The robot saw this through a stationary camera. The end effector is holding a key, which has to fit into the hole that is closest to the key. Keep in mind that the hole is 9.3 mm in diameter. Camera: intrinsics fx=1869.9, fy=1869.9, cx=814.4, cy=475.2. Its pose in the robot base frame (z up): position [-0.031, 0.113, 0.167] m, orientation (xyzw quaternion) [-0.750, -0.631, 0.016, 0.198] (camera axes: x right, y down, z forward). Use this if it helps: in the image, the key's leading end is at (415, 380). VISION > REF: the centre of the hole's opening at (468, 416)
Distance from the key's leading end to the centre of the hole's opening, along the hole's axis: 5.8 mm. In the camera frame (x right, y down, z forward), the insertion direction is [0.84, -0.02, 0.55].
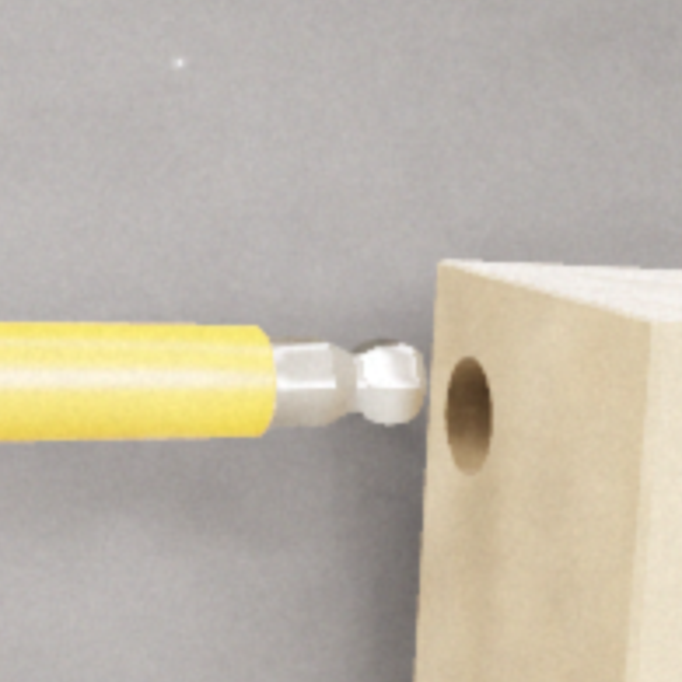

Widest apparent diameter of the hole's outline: 120 px
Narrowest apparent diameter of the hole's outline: 47 px
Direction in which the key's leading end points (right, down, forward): [0.83, -0.03, 0.56]
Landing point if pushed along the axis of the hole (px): (488, 381)

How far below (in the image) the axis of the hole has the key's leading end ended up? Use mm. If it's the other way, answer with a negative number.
-2.6

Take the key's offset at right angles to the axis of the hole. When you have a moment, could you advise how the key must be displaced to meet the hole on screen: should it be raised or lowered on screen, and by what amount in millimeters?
Lowered, 2.6 mm

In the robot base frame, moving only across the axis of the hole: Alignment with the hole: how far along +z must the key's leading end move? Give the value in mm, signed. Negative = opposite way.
-4.4
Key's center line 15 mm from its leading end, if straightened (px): (207, 379)

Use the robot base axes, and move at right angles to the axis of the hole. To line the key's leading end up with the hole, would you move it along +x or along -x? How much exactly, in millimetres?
1.0 mm +x

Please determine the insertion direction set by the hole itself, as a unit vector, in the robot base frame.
[0.00, 0.95, -0.31]

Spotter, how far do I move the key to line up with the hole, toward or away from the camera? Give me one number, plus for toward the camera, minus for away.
-4.0 mm

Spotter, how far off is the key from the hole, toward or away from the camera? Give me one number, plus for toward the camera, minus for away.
+4.0 mm

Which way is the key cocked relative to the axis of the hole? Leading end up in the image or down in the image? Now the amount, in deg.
0.5 degrees up
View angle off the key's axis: 67.8 degrees

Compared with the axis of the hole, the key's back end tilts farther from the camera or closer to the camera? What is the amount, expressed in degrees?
1.1 degrees closer

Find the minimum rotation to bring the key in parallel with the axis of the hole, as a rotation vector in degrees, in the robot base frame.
[1, 0, -1]
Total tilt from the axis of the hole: 1.2 degrees
